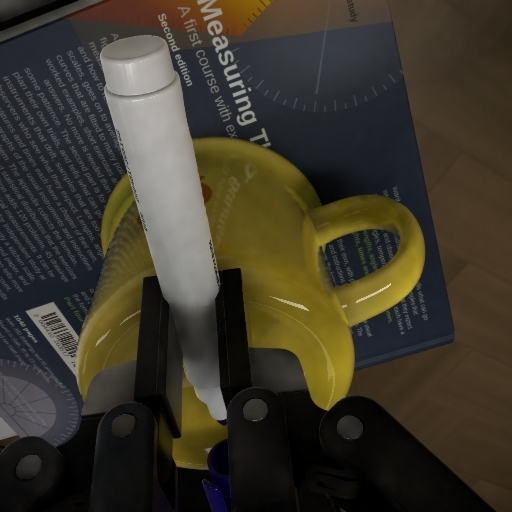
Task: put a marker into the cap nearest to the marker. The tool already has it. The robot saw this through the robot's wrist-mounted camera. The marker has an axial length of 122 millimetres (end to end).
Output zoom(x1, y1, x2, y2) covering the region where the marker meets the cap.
zoom(120, 350, 270, 500)
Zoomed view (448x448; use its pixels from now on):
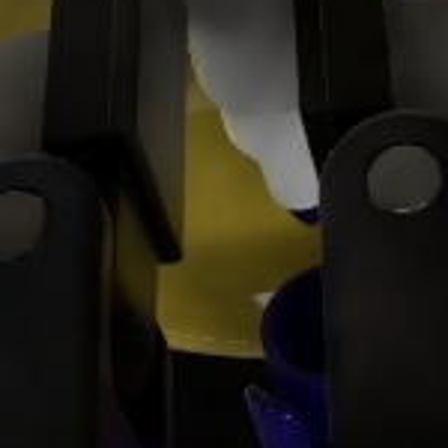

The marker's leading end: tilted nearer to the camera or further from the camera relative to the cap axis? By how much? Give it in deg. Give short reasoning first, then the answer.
If it were straight, the marker would be seen about 42° from end-on
It's seen about 35° from end-on
Its back end leans 42 - 35 = 7° nearer to the camera, so its leading end points further from the camera
Answer: Further, 7°

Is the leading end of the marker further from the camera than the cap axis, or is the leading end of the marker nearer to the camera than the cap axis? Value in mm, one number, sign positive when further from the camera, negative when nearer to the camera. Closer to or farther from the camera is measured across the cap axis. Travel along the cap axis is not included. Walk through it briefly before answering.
Leading end at (312, 221), cap at (332, 319)
Gap along the axis ≈ 7.6 mm
Pushed straight in, it lands at (324, 267)
Its miss has a component of 52.1 px further from the camera
Scale that way ≈ 7.46 px/mm
Offset = 52.1 / 7.46 = 7.0 mm
Answer: 7.0

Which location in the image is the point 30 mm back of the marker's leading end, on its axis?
(269, 42)

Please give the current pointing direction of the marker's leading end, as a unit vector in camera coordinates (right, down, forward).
[0.10, 0.76, 0.64]

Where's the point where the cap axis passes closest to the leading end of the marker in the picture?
(320, 272)
